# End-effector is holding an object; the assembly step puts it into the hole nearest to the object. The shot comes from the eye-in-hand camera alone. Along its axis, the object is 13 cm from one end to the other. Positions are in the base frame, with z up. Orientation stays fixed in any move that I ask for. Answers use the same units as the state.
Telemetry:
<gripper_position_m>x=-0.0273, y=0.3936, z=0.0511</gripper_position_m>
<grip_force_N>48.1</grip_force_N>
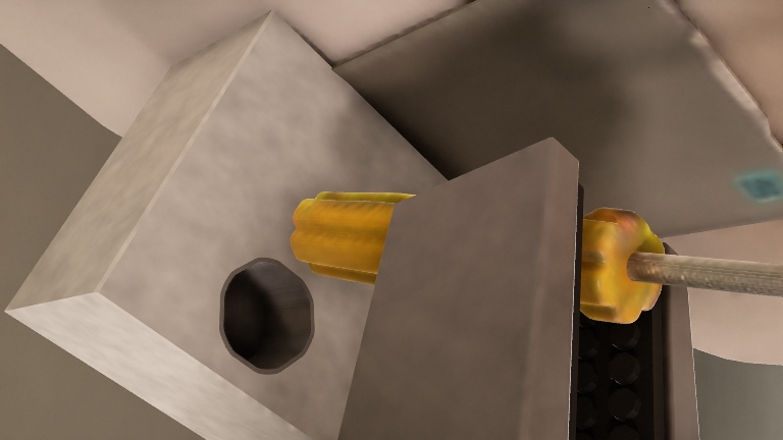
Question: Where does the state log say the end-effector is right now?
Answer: x=-0.0273, y=0.3936, z=0.0511
